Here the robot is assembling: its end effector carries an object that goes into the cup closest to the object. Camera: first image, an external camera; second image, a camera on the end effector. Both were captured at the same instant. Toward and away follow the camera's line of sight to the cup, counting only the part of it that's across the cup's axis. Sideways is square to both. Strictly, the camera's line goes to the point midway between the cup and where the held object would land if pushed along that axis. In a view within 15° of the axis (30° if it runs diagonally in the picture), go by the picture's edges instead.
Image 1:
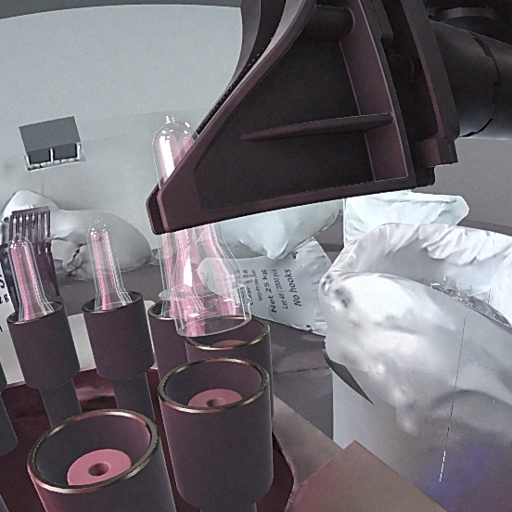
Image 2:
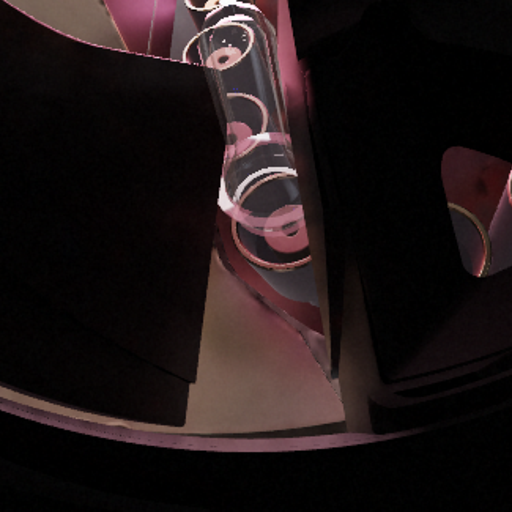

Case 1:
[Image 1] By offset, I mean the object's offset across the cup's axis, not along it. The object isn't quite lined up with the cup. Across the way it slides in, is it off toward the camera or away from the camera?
away
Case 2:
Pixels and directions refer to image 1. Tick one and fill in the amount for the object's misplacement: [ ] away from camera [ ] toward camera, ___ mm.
Away from camera, 2 mm
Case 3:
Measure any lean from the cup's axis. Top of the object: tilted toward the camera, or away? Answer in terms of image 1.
Away
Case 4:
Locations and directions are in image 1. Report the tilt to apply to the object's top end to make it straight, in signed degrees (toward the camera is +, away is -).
+7°
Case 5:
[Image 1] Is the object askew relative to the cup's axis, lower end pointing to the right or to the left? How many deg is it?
right, 4 degrees
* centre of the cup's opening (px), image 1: (212, 380)
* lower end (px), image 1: (213, 324)
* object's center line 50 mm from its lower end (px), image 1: (182, 174)
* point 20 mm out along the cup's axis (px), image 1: (205, 326)
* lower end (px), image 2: (274, 200)
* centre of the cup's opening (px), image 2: (284, 218)
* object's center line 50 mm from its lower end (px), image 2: (245, 80)
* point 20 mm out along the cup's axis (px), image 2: (268, 191)
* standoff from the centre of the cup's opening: 20 mm
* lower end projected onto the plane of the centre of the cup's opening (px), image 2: (289, 225)
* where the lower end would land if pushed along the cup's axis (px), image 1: (220, 376)
